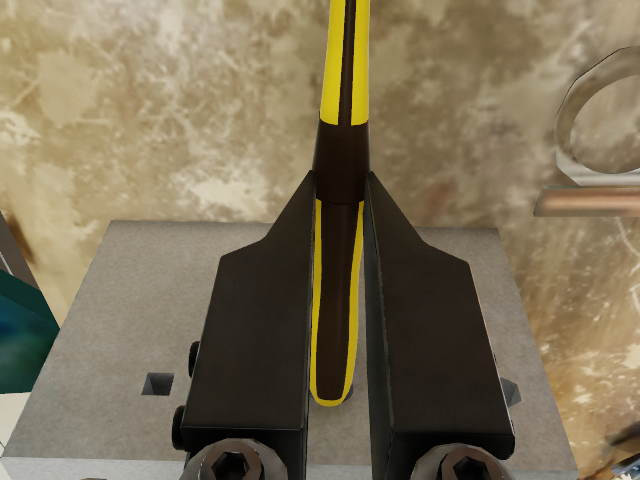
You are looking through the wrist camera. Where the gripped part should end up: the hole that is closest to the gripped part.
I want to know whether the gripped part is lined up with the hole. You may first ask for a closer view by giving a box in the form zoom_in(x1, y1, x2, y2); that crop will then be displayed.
zoom_in(250, 260, 440, 450)
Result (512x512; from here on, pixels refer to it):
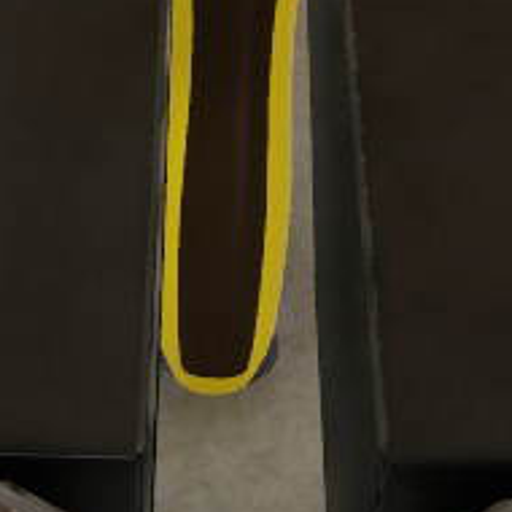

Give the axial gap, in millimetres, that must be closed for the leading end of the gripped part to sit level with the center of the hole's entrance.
0.9 mm

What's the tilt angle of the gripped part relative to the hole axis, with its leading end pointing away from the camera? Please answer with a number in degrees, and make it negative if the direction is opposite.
-1

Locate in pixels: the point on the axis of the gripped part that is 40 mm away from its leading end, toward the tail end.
[228, 72]

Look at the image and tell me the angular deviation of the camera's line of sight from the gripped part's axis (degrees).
36°

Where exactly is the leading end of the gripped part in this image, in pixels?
[212, 383]

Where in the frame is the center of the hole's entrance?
[215, 344]

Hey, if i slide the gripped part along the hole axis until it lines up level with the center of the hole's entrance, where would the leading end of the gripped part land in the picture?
[212, 388]

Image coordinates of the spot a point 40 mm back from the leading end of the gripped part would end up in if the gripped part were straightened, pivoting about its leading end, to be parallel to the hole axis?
[223, 79]

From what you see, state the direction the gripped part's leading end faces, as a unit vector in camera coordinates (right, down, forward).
[-0.02, 0.78, 0.62]

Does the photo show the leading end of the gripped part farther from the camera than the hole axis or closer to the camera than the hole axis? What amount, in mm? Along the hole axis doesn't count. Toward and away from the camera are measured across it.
Closer, 5.1 mm

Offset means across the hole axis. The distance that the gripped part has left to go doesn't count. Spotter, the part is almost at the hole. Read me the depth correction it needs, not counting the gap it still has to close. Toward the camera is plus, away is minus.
-5.1 mm

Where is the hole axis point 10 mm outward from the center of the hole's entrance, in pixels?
[218, 278]
